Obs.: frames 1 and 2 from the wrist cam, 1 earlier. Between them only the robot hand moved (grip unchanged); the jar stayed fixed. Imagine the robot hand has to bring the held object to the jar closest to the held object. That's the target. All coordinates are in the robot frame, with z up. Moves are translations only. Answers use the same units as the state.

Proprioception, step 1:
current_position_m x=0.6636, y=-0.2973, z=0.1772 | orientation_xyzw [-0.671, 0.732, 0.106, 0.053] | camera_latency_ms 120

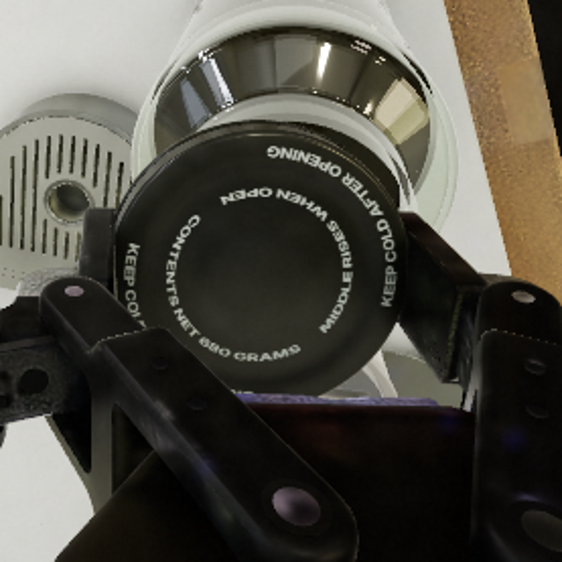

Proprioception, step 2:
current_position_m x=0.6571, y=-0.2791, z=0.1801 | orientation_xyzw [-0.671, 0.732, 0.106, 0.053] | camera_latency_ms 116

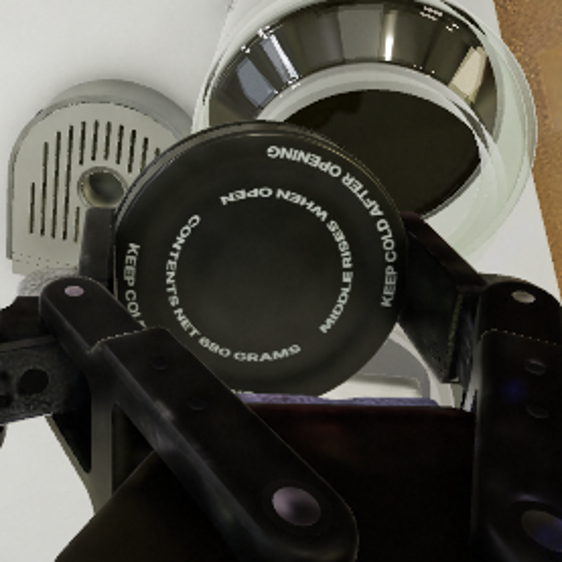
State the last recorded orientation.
[-0.671, 0.732, 0.106, 0.053]
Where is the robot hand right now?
x=0.6571, y=-0.2791, z=0.1801
